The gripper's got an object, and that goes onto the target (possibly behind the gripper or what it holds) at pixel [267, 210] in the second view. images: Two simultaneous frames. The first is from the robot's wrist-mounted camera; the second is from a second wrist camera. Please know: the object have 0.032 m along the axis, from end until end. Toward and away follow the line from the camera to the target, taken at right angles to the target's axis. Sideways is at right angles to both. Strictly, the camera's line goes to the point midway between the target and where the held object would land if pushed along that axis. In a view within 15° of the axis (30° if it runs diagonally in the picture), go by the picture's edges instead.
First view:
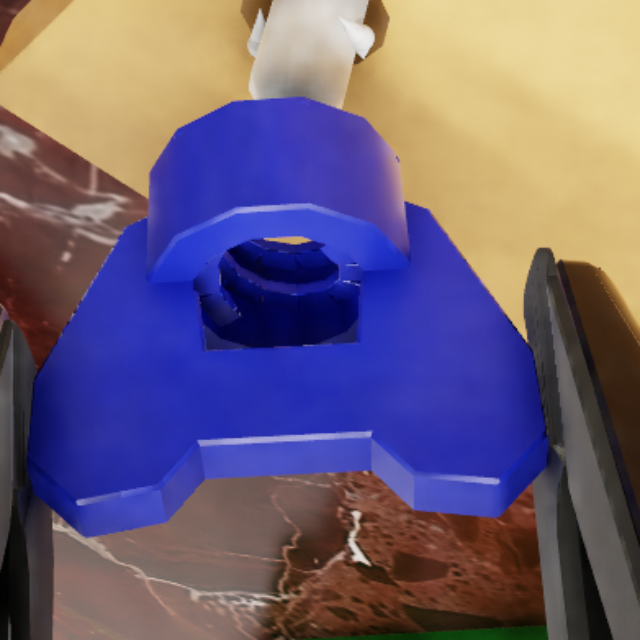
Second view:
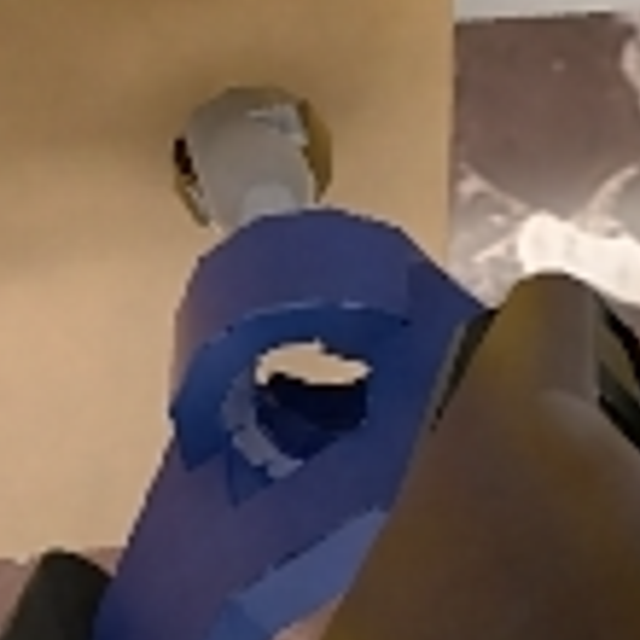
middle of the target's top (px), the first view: (289, 115)
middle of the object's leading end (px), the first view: (275, 182)
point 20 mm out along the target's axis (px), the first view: (242, 287)
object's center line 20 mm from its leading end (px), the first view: (283, 374)
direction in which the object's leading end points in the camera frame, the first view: [-0.01, -0.72, 0.70]
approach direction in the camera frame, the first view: [0.22, -0.74, 0.64]
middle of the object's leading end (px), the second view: (315, 319)
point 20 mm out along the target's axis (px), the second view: (309, 315)
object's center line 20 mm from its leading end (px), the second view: (321, 495)
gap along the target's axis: 11.9 mm
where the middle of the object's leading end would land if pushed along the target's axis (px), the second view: (290, 257)
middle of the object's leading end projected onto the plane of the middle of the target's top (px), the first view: (302, 83)

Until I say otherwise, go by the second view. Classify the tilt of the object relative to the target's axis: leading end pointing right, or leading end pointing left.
right

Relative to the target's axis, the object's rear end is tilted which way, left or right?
left

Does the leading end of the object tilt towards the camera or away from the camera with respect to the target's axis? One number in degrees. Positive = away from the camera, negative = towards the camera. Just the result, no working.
-7

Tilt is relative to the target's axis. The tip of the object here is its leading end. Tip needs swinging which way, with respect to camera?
Away from the camera.

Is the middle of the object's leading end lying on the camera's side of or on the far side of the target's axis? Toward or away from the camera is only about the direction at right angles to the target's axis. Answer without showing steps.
far side
